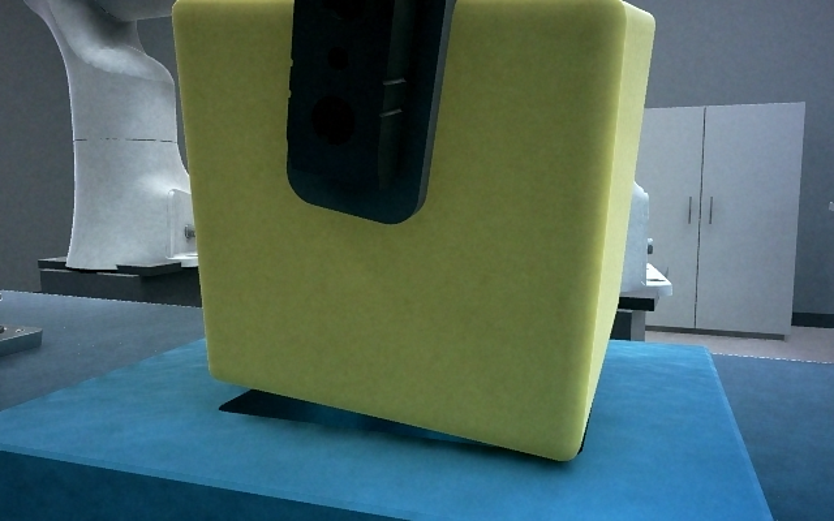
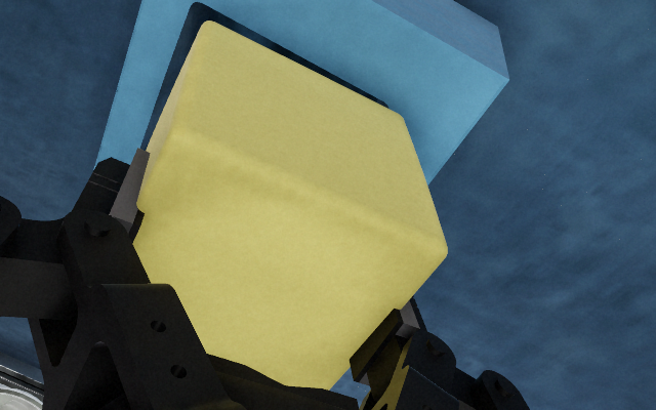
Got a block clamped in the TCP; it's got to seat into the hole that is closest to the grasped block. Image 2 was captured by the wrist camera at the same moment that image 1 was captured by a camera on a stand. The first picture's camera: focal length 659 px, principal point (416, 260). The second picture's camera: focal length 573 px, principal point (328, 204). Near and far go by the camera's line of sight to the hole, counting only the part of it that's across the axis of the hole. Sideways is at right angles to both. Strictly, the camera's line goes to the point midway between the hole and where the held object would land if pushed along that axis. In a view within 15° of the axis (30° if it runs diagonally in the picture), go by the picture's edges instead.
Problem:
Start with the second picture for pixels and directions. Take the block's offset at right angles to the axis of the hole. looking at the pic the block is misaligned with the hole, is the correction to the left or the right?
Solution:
to the left
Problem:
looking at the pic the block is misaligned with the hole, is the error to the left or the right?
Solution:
to the right
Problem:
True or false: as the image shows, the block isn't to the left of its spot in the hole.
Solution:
True
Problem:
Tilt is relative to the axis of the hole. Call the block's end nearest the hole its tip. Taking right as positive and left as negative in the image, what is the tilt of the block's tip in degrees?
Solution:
-11°
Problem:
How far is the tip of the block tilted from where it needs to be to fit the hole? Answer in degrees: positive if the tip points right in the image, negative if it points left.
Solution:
-11°
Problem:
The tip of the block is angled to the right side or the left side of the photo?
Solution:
It is angled to the left side.
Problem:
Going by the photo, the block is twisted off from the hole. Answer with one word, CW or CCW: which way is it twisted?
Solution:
CW
